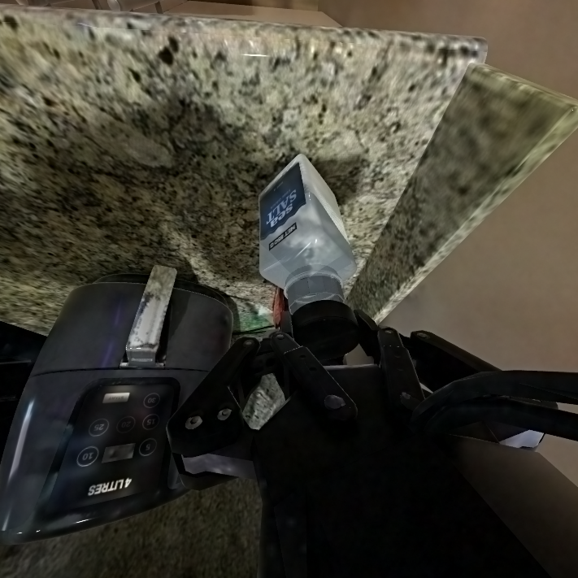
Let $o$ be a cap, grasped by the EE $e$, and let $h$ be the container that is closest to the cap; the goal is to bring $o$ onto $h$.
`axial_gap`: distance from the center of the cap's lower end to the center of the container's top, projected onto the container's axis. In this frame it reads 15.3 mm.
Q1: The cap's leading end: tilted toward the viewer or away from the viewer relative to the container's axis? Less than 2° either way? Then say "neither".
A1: Away
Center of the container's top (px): [316, 307]
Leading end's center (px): [321, 323]
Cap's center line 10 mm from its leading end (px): [323, 332]
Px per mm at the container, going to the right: 1.1
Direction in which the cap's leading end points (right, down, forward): [-0.06, -0.68, 0.73]
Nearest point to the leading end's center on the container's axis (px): [319, 323]
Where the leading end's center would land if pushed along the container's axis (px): [319, 306]
